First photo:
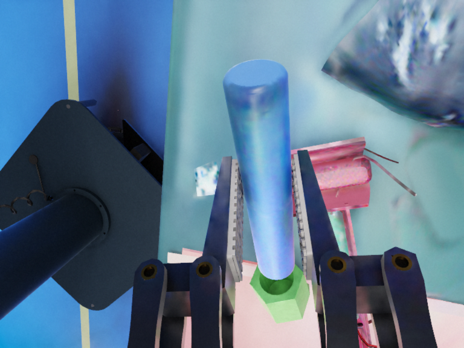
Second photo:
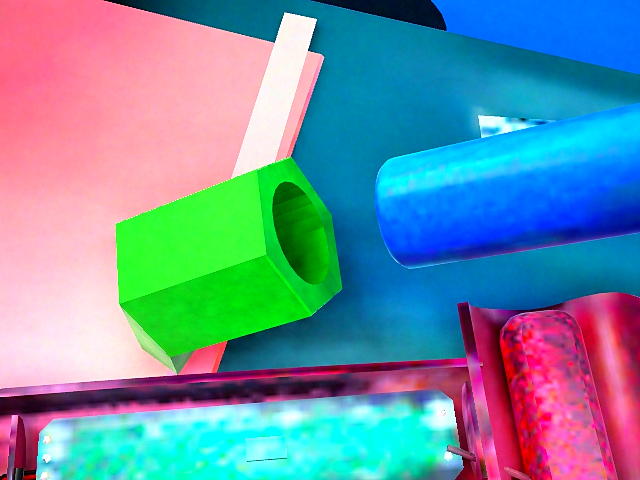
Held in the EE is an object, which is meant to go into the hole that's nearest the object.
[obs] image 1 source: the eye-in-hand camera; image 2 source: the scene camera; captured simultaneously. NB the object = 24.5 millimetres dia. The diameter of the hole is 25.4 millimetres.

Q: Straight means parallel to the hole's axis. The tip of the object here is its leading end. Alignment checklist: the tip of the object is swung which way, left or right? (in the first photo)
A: left
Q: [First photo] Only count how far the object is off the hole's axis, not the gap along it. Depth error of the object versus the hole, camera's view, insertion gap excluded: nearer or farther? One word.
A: nearer
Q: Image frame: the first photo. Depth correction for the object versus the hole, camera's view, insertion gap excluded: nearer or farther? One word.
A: farther
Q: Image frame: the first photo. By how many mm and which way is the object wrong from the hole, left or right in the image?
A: 3.7 mm right
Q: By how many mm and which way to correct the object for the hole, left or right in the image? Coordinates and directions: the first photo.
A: 3.7 mm left
